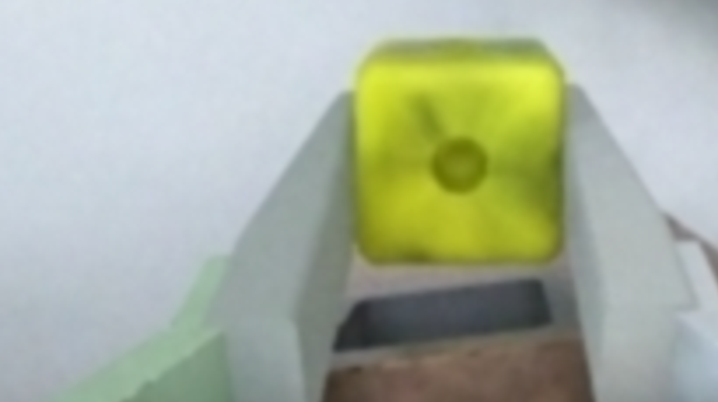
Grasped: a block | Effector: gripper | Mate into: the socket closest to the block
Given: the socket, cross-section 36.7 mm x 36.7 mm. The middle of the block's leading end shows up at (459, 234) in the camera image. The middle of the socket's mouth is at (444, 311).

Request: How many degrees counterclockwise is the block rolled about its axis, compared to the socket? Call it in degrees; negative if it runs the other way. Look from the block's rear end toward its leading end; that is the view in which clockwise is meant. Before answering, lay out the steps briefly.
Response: Across its leading end, its midline runs from (367, 234) to (550, 233)
Matched to the socket, that would run from (368, 233) to (550, 234)
So it's rolled about 2° counterclockwise
Answer: 2

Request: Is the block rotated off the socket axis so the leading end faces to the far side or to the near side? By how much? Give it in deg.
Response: 11° to the far side

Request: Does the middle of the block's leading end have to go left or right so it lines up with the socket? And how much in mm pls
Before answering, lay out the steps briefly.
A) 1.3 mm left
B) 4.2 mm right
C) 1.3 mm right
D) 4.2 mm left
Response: Leading end at (459, 234), socket at (444, 311)
Gap along the axis ≈ 12.5 mm
Pushed straight in, it lands at (467, 303)
Its miss has a component of 23.5 px right
Scale that way ≈ 5.54 px/mm
Offset = 23.5 / 5.54 = 4.2 mm
Answer: D

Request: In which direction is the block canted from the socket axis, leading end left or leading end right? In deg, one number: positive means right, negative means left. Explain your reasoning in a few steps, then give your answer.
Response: Leading end at (459, 234)
30 mm back along its center line: (459, 73)
If it were straight, that would be at (440, 72)
The difference has a component of 18.1 px right
At about 5.41 px/mm, that's 18.1 / 5.41 = 3.3 mm
Its rear end leans asin(3.3 / 30) = 6° that way, so its leading end points left
Answer: -6
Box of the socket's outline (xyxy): [323, 277, 554, 354]
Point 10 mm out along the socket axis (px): (438, 254)
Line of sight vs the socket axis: 77°
